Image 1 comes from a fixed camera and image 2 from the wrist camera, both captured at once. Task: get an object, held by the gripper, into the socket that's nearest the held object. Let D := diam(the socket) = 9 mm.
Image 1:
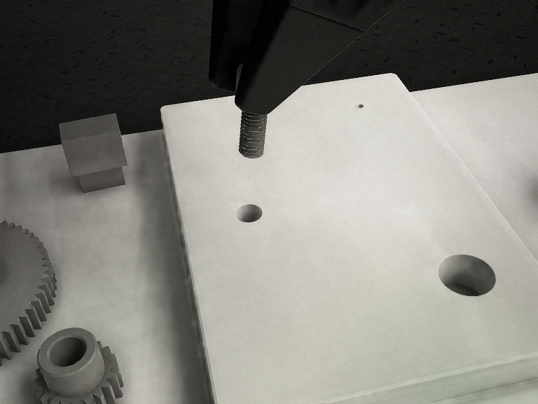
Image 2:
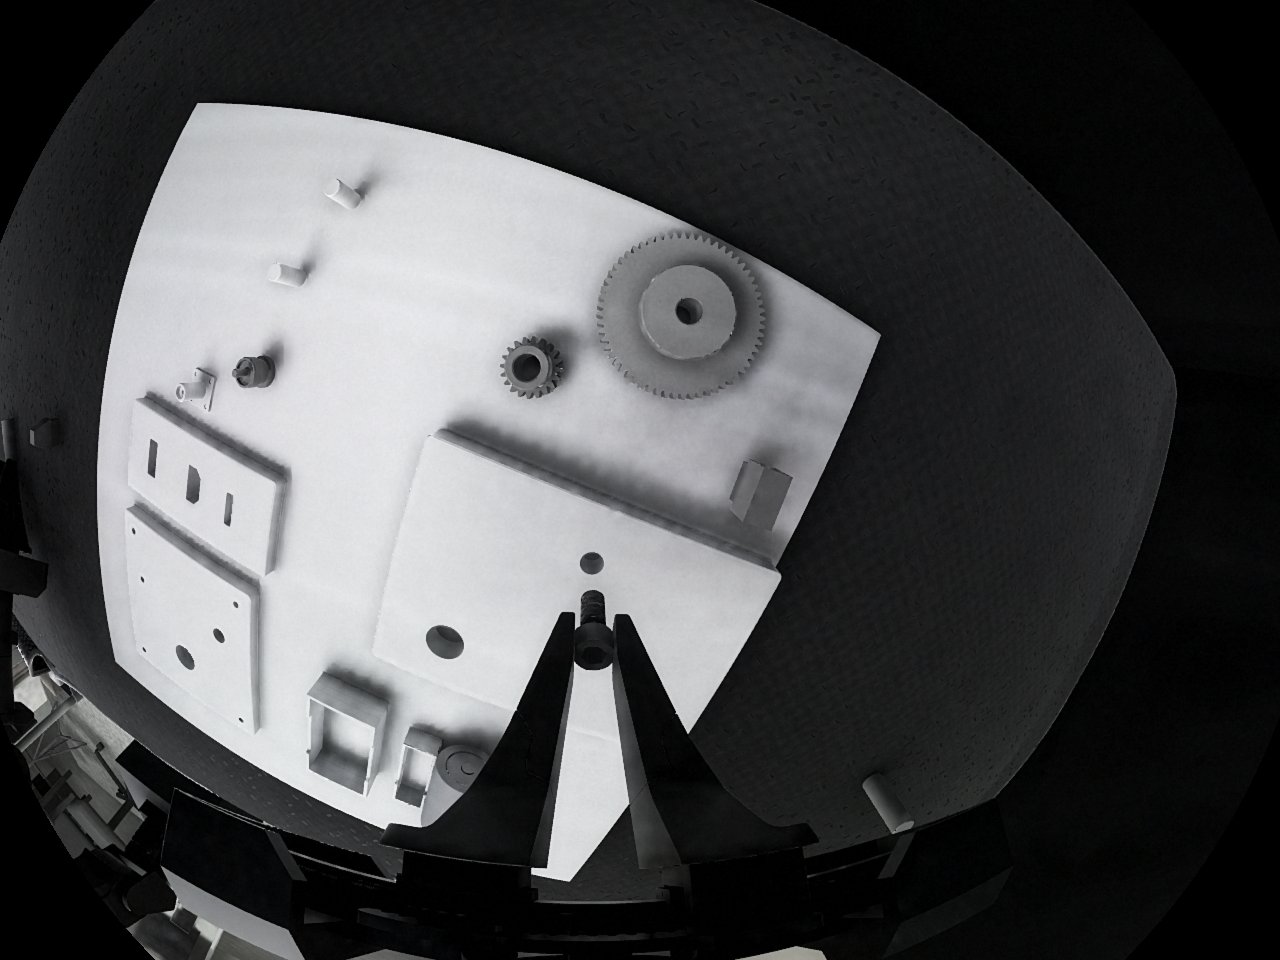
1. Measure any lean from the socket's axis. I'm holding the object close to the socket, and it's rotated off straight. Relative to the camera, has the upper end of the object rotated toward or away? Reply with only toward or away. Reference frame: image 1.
away

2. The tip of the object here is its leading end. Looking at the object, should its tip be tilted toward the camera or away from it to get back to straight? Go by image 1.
away

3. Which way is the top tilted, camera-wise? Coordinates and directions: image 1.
Away from the camera.

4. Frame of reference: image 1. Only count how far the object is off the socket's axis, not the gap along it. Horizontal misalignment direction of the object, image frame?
right

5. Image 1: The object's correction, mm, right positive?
-2.0 mm

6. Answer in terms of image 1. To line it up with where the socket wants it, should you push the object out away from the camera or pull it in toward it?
Pull in

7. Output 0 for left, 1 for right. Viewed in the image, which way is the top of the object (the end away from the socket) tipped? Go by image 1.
1

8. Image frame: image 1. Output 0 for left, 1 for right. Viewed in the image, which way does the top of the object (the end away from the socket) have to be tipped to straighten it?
0
